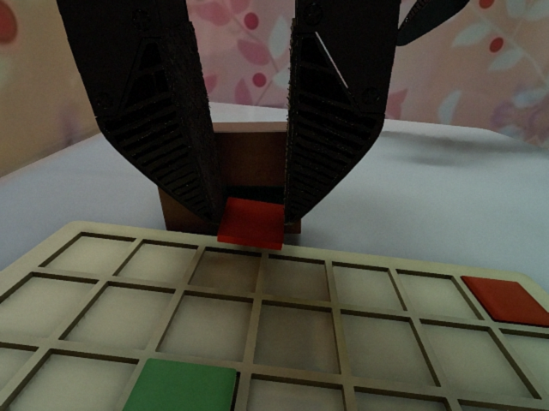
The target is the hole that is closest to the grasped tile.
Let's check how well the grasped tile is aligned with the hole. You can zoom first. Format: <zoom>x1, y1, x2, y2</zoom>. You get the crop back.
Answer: <zoom>180, 140, 310, 270</zoom>
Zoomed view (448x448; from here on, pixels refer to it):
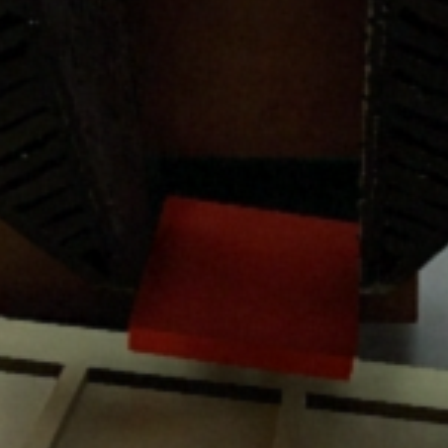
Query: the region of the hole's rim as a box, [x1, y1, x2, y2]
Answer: [136, 160, 364, 223]
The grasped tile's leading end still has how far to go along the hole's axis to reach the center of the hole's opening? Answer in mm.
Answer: 8 mm
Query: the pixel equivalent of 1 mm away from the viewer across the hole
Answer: 6.6
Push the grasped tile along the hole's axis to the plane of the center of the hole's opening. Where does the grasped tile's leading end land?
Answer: (270, 196)
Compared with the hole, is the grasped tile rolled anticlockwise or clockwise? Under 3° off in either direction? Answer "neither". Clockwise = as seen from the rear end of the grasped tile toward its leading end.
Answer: clockwise
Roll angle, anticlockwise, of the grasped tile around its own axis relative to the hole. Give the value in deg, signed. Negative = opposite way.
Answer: -10
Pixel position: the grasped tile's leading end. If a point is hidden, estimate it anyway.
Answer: (263, 221)
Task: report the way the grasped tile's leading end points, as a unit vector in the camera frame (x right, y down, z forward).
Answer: [0.05, -0.59, 0.81]
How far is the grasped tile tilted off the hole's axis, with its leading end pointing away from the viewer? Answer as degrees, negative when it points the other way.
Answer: -9
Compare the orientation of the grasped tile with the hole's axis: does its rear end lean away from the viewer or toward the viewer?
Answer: away
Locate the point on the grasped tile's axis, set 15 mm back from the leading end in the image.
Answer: (250, 294)
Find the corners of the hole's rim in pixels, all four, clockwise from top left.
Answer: (136, 160), (363, 161), (364, 223), (143, 221)
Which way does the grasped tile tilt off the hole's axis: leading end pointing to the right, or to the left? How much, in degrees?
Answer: 4° left
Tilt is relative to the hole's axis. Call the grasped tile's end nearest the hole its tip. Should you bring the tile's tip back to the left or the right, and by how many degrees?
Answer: The right, 4°
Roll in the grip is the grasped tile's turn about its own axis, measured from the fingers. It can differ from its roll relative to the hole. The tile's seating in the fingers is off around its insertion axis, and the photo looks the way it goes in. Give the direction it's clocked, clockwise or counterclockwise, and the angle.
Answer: clockwise, 10°
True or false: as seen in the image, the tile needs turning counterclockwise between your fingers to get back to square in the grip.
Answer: True
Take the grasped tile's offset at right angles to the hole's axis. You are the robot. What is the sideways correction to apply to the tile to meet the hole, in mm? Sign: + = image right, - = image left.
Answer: -3 mm
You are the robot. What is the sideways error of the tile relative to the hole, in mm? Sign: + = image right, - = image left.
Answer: +3 mm
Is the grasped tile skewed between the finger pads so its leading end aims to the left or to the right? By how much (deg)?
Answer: 0°
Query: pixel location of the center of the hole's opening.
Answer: (251, 192)
